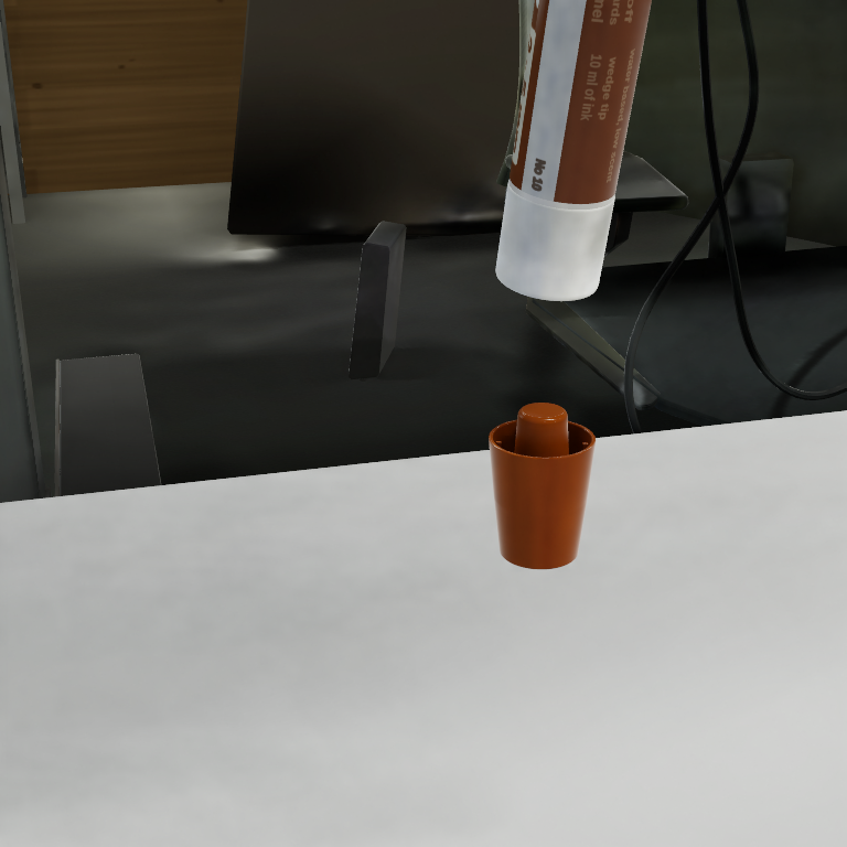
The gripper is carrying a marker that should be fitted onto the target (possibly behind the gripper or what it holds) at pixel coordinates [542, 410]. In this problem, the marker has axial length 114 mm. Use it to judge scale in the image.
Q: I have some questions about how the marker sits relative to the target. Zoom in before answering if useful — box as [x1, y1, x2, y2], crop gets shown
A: [290, 0, 790, 500]
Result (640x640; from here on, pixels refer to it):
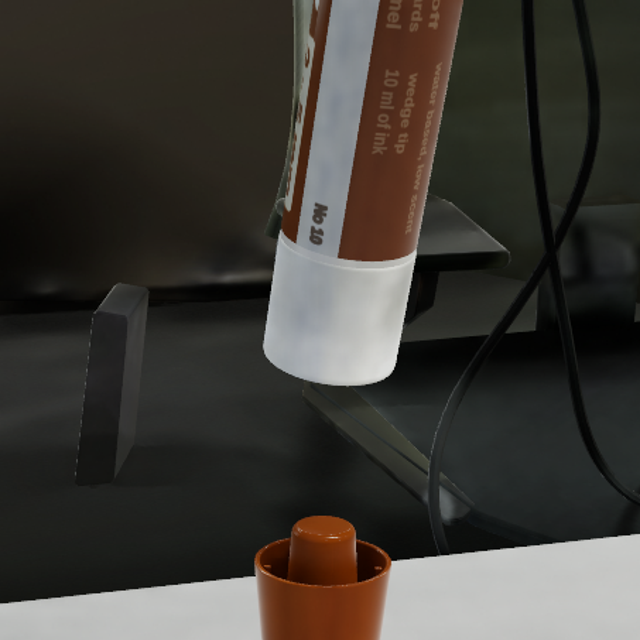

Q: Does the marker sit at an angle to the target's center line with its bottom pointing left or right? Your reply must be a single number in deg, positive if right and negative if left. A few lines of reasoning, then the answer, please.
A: Bottom at (328, 356)
30 mm back along its center line: (365, 138)
If it were straight, that would be at (335, 127)
The difference has a component of 29.9 px right
At about 8.01 px/mm, that's 29.9 / 8.01 = 3.7 mm
Its back end leans asin(3.7 / 30) = 7° that way, so its bottom points left
So: -7

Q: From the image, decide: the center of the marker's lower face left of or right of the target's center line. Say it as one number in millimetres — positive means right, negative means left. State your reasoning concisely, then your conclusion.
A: Bottom at (328, 356), target at (323, 525)
Gap along the axis ≈ 24.1 mm
Pushed straight on, it lands at (324, 524)
Its miss has a component of 0.3 px right
Scale that way ≈ 7.24 px/mm
Offset = 0.3 / 7.24 = 0.0 mm
So: 0.0

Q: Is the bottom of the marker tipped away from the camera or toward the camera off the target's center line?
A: away
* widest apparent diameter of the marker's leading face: 133 px
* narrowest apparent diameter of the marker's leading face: 56 px
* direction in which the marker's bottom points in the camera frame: [-0.10, 0.85, 0.52]
